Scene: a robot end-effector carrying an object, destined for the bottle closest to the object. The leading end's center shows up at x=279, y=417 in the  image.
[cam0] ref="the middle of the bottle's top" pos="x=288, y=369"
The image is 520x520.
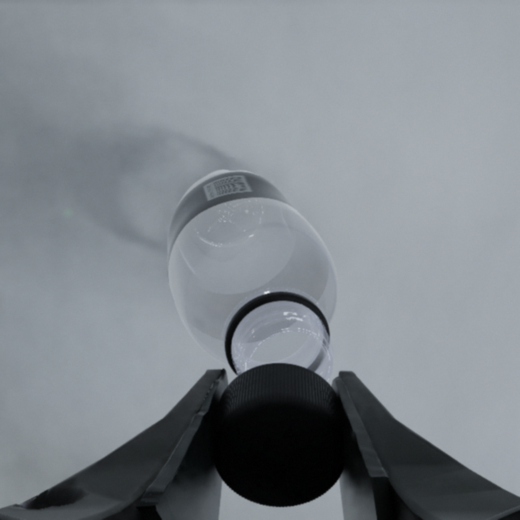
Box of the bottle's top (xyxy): [242, 327, 334, 408]
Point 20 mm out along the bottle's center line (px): x=307, y=414
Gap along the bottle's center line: 15.6 mm
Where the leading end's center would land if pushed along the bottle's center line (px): x=267, y=381
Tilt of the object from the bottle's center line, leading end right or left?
Right
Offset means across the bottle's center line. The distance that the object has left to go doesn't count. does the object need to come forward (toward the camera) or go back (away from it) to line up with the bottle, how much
forward, 1.3 mm
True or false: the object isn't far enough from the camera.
False
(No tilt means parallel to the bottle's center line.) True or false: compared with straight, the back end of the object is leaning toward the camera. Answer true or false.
true
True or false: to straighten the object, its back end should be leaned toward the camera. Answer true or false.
false
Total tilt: 12°
